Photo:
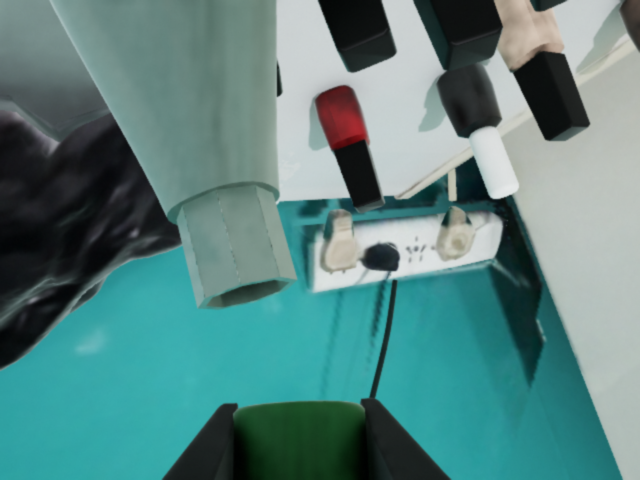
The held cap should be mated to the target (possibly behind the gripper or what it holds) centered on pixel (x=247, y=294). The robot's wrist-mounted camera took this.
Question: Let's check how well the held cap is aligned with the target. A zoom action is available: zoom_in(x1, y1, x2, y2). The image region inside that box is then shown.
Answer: zoom_in(180, 160, 490, 470)
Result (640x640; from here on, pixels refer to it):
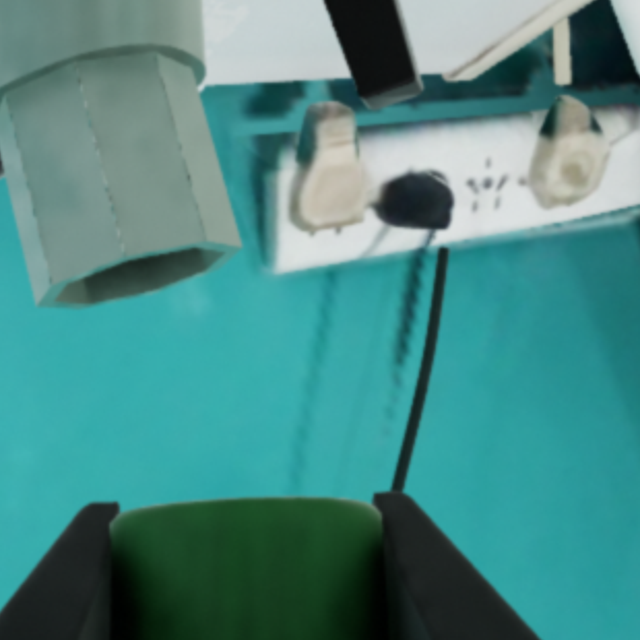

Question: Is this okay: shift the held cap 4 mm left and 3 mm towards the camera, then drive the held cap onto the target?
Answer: No. Swing the held cap's rear end 14° right and 4° away from the camera, pivoting on its leading end. Then make that move, and slide it straight on.

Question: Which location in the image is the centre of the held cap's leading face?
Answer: (245, 508)

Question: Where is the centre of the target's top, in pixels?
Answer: (139, 277)

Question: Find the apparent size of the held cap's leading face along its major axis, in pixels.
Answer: 274 px

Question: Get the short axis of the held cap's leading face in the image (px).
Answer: 25 px

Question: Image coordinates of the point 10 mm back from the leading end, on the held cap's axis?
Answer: (248, 636)

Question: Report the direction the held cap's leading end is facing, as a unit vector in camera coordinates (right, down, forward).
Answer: [-0.04, -0.94, 0.34]

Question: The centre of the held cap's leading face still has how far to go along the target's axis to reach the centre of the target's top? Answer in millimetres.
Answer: 21 mm

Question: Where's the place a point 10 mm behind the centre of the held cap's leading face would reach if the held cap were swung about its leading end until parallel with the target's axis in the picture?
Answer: (278, 630)

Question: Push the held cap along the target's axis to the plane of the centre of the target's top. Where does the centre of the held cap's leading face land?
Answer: (181, 272)
